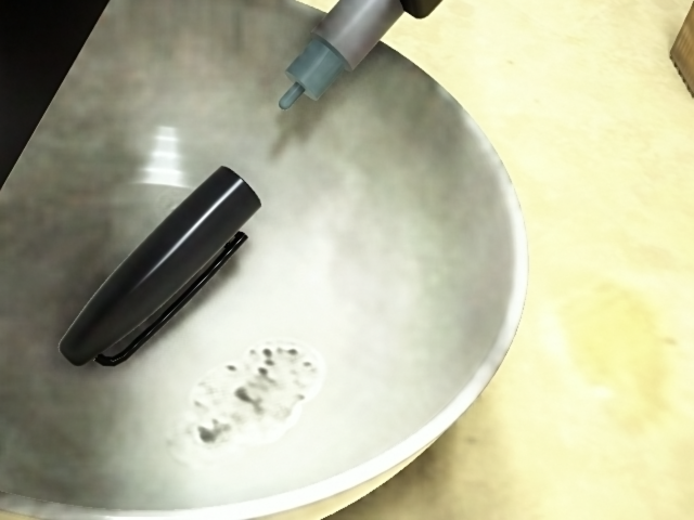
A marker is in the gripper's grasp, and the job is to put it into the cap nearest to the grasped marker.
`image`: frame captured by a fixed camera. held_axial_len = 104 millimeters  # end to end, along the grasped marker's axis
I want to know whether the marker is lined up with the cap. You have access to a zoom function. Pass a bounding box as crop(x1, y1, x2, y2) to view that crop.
crop(110, 0, 430, 320)
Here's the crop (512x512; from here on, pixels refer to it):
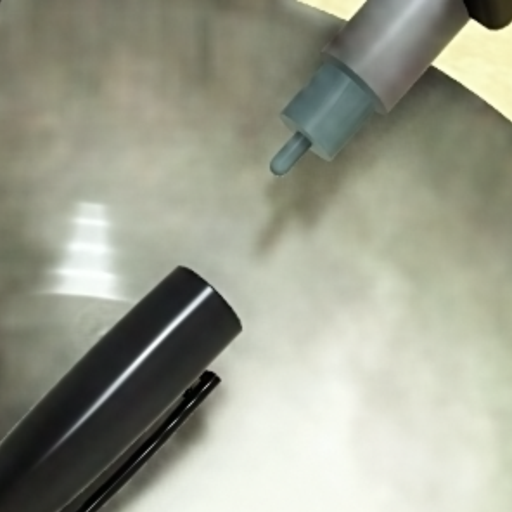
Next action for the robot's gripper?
Swing the marker's rear end 4° down in the image and 9° away from the camera, pivoting on its leading end. Move the marker 0.006 m down in the image and 0.001 m toward the camera. Then slide it straight in.
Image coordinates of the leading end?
[272, 173]
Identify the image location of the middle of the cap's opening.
[210, 297]
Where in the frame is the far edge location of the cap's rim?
[204, 303]
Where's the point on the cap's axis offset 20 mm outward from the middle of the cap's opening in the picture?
[312, 196]
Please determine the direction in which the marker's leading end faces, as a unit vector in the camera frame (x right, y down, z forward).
[-0.66, 0.75, -0.06]
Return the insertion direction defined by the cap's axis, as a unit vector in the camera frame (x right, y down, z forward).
[-0.67, 0.71, -0.22]
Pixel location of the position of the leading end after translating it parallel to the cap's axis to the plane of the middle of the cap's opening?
[177, 267]
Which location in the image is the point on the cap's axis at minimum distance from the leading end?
[305, 203]
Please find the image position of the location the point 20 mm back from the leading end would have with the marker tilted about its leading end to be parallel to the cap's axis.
[371, 76]
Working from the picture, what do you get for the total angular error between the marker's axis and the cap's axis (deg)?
10
